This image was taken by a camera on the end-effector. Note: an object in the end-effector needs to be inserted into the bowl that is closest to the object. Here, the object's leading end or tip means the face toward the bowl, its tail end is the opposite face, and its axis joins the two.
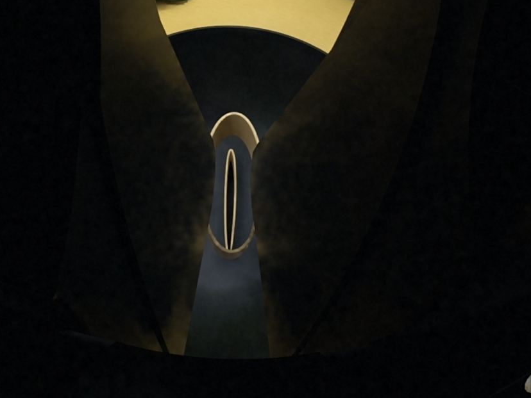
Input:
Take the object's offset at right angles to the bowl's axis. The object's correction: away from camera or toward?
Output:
Away from the camera.
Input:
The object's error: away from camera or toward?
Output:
Toward the camera.
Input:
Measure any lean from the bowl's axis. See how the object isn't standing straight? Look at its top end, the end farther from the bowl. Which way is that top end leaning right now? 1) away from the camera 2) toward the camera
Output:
1
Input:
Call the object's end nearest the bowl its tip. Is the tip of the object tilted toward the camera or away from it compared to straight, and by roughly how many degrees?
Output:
Toward the camera, 6°
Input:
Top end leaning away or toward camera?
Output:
away
